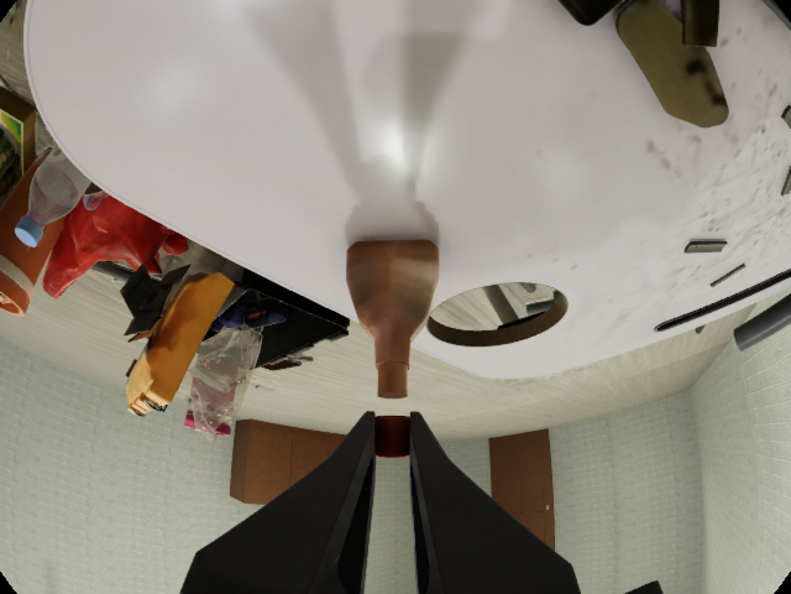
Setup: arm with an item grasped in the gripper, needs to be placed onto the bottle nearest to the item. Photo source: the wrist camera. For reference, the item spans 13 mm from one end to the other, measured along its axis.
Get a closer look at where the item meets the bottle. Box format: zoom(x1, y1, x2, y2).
zoom(320, 370, 450, 500)
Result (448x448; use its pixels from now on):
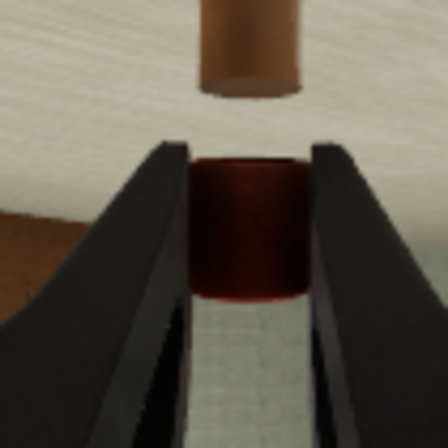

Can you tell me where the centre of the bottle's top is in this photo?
(250, 89)

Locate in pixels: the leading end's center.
(250, 159)

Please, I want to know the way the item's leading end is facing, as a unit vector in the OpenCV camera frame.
[0.00, -0.95, 0.31]

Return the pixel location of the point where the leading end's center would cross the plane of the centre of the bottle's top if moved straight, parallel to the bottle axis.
(250, 110)

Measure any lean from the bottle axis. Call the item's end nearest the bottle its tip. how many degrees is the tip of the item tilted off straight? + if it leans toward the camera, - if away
+12°

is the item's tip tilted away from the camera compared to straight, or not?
no

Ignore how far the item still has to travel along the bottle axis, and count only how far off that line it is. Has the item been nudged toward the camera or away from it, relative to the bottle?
Away from it

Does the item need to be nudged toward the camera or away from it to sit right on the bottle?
Toward it
